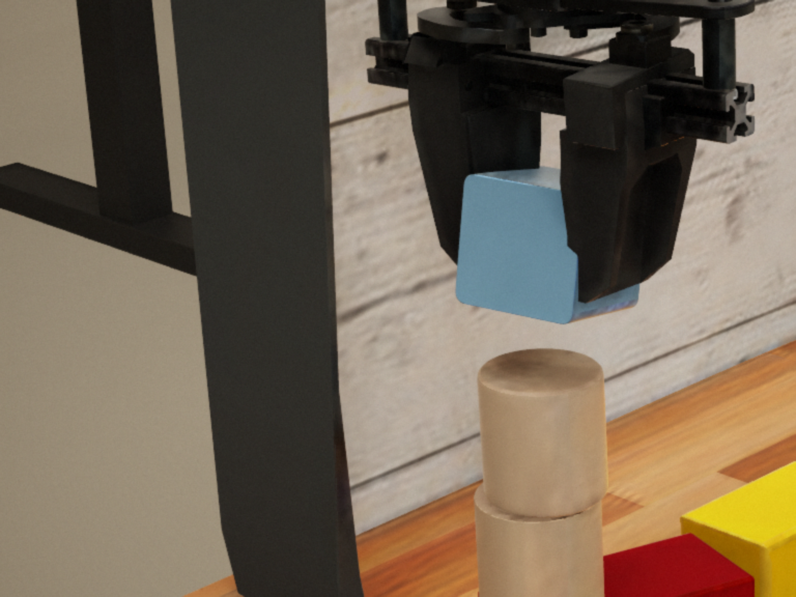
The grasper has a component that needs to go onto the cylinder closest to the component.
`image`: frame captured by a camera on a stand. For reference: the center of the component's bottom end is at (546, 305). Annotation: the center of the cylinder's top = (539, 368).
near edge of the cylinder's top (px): (540, 392)
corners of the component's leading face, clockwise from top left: (454, 302), (524, 287), (636, 309), (570, 326)
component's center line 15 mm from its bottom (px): (552, 239)
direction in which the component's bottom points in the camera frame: [-0.07, 0.98, 0.20]
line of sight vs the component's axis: 78.9°
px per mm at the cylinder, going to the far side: 1.6
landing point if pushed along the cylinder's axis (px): (548, 371)
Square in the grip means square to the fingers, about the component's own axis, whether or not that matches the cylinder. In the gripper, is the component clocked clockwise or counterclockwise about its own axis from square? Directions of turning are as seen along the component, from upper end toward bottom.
counterclockwise
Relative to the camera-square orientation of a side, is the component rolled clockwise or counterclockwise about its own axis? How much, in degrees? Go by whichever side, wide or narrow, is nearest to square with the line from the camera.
30.5° clockwise
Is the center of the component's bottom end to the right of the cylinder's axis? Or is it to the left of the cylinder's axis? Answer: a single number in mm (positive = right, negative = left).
+2.0
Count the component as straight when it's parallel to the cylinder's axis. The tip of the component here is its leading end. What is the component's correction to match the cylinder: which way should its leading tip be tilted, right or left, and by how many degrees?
Right, 7.1 degrees
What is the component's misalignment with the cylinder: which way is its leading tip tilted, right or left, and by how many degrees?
Left, 7.1 degrees
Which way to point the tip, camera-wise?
Away from the camera.
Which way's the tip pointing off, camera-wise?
Toward the camera.
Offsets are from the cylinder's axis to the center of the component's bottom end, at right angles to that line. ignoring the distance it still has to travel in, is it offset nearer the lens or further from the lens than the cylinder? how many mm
nearer the lens, 1.9 mm
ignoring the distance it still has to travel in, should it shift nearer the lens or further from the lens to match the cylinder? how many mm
further from the lens, 1.9 mm
